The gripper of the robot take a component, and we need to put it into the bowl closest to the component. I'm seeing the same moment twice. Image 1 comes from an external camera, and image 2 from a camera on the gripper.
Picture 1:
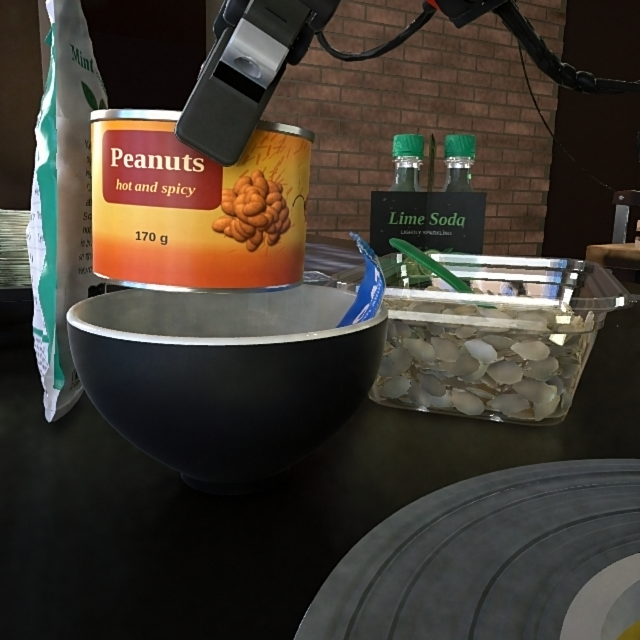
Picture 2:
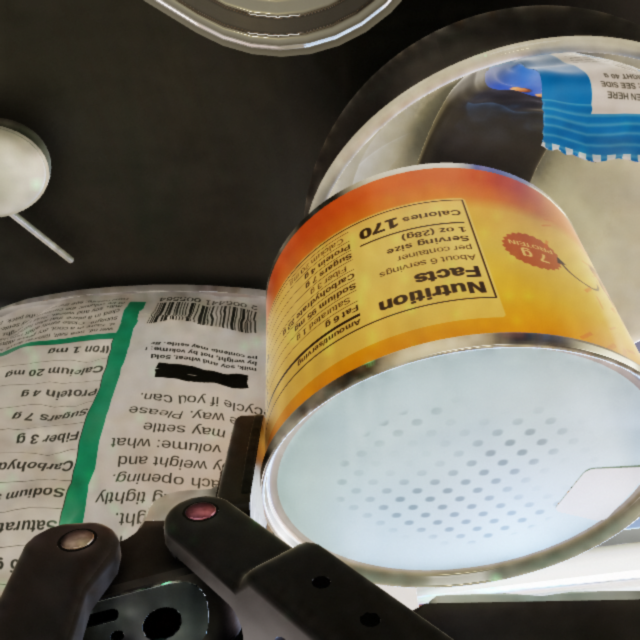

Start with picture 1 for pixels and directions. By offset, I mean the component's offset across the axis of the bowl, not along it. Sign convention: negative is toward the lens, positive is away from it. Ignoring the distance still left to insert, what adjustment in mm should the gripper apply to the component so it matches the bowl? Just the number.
-25.3
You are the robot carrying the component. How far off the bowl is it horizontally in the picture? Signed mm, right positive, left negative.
-12.1 mm
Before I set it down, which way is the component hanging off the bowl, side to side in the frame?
Left
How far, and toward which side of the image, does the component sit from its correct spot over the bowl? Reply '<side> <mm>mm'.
left 12.1mm
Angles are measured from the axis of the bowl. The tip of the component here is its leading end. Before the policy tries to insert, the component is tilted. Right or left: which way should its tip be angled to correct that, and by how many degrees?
Right, 3 degrees
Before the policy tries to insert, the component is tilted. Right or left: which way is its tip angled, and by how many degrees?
Left, 3 degrees
